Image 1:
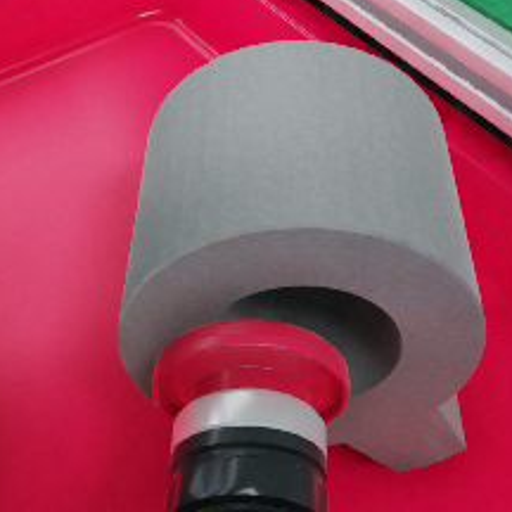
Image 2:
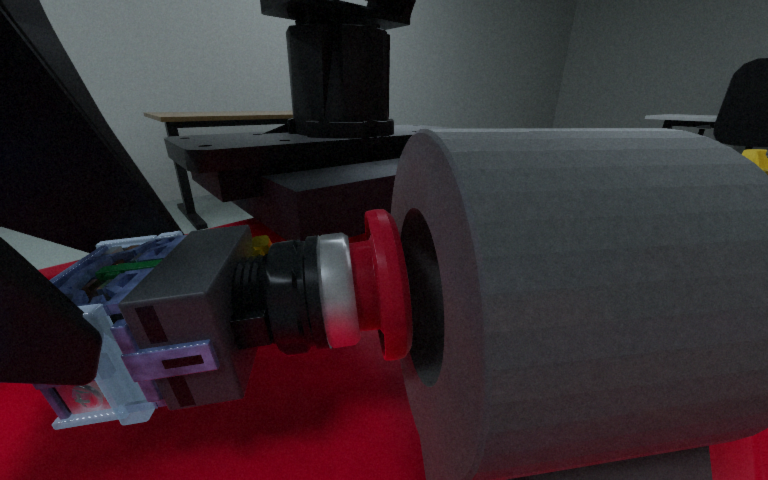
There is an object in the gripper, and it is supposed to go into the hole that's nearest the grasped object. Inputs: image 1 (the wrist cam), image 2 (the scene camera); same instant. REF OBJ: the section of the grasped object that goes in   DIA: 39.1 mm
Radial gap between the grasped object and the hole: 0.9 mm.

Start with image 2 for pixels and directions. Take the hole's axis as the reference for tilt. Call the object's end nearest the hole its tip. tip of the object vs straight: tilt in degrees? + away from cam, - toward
-3°

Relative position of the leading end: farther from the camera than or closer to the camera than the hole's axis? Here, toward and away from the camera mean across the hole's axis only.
Farther

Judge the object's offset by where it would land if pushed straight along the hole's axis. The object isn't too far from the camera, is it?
Yes, it is.

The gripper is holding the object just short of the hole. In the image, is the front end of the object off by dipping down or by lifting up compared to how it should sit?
up

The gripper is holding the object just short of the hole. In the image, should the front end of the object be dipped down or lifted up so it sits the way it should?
down
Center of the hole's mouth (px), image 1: (301, 350)
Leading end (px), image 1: (252, 359)
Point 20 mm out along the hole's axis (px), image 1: (304, 443)
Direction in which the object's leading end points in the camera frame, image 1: [0.01, -0.66, 0.75]
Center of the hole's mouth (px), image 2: (416, 293)
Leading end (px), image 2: (403, 280)
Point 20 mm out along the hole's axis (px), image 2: (331, 300)
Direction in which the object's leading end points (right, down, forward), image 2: [0.99, -0.12, 0.10]
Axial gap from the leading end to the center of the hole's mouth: 0.9 mm
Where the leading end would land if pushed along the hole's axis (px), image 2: (406, 279)
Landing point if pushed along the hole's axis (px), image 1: (252, 355)
